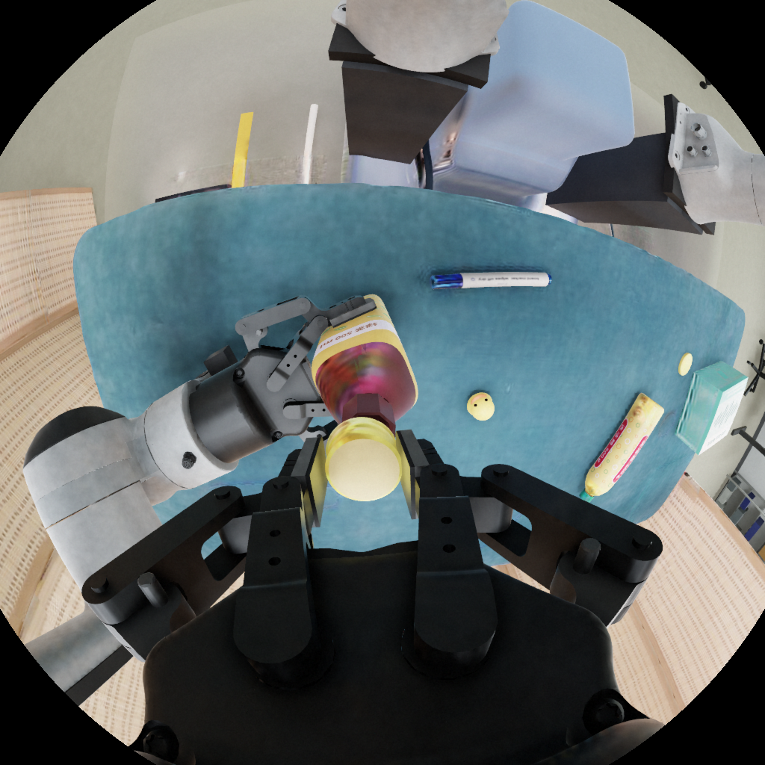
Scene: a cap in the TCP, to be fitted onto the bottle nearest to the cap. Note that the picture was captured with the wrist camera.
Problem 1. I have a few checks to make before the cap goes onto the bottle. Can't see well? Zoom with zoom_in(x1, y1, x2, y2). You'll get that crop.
zoom_in(300, 370, 440, 510)
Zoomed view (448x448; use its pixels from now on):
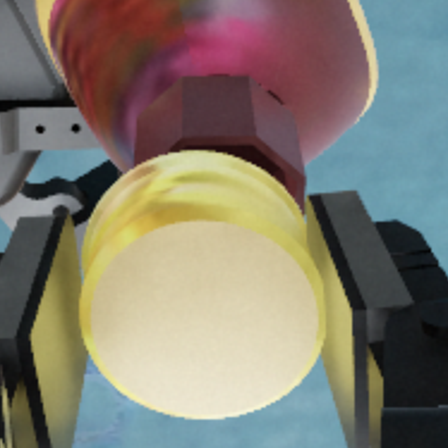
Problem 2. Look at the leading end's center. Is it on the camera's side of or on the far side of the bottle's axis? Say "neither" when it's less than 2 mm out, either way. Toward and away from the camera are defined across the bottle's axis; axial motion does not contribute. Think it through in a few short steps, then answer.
Leading end at (196, 256), bottle at (219, 208)
Gap along the axis ≈ 7.5 mm
Pushed straight on, it lands at (195, 225)
Its miss has a component of 15.7 px away from the camera
Scale that way ≈ 5.25 px/mm
Offset = 15.7 / 5.25 = 3.0 mm
Final answer: Far side
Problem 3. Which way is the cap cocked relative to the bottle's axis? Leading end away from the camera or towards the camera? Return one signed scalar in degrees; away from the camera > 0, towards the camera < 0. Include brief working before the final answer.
Leading end at (196, 256)
20 mm back along its center line: (199, 314)
If it were straight, that would be at (200, 350)
The difference has a component of 32.3 px towards the camera
At about 5.57 px/mm, that's 32.3 / 5.57 = 5.8 mm
Its tail end leans asin(5.8 / 20) = 17° that way, so its leading end points away from the camera
Final answer: 17
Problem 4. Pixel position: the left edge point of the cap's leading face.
(83, 261)
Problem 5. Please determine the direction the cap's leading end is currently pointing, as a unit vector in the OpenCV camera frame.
[-0.08, -0.16, 0.98]
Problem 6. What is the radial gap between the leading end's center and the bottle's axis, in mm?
4.8 mm
